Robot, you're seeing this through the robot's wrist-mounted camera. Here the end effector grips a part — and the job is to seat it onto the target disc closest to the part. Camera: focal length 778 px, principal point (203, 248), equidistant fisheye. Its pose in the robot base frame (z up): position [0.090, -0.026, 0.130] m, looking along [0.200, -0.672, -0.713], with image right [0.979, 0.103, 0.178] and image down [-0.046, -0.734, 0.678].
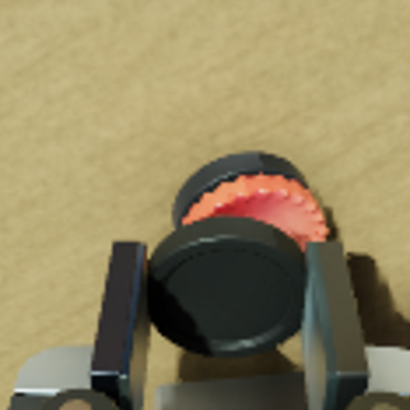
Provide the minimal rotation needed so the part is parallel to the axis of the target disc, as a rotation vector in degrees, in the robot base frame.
[2, 12, 0]

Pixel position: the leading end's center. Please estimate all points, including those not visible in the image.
(228, 279)

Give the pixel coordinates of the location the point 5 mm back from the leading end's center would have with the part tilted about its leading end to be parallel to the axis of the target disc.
(233, 297)

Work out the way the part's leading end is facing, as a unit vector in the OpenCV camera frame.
[0.02, -0.65, 0.76]

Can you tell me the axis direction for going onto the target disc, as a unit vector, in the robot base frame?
[0.00, 0.00, -1.00]

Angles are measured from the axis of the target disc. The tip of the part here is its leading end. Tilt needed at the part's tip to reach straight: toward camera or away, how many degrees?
Toward, 6°

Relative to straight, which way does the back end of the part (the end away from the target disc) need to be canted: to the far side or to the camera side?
Far side

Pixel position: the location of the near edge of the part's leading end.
(208, 215)

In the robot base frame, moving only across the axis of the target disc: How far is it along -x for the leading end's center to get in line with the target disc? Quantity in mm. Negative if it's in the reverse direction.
-10.0

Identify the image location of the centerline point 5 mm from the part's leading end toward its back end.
(228, 297)

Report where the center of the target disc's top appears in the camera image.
(256, 250)

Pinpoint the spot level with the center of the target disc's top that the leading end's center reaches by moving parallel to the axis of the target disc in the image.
(214, 231)

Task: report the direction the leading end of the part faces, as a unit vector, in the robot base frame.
[0.20, -0.03, -0.98]

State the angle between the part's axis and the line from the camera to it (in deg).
43

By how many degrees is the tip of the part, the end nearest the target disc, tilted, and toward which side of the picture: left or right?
10° to the right

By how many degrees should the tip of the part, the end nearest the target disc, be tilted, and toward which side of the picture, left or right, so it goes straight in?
10° to the left

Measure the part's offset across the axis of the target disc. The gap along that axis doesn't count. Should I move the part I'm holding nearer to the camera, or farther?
I should move it farther.

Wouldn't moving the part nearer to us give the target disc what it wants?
No

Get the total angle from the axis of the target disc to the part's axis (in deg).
12
